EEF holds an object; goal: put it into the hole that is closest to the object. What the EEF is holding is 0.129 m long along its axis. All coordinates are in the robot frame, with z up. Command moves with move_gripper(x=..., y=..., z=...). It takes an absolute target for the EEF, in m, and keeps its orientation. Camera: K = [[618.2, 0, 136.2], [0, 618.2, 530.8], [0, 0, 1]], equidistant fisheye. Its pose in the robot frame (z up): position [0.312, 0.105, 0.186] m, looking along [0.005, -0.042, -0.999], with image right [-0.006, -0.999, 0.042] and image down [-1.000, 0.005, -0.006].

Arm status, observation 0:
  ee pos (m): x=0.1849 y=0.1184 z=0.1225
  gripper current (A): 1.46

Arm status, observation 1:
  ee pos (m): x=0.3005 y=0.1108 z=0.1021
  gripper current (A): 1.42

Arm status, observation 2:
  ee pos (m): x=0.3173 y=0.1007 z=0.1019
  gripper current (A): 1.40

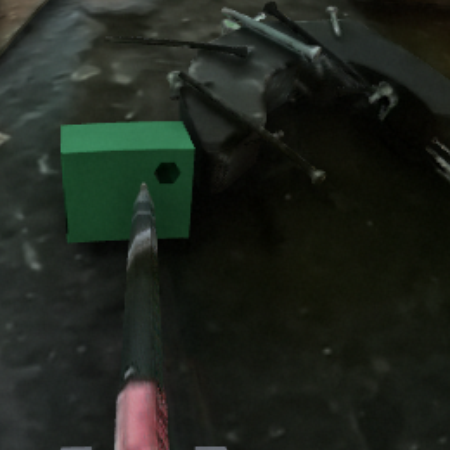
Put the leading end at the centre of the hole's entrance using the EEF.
move_gripper(x=0.3294, y=0.0932, z=0.0897)

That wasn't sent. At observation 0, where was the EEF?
x=0.1849 y=0.1184 z=0.1225
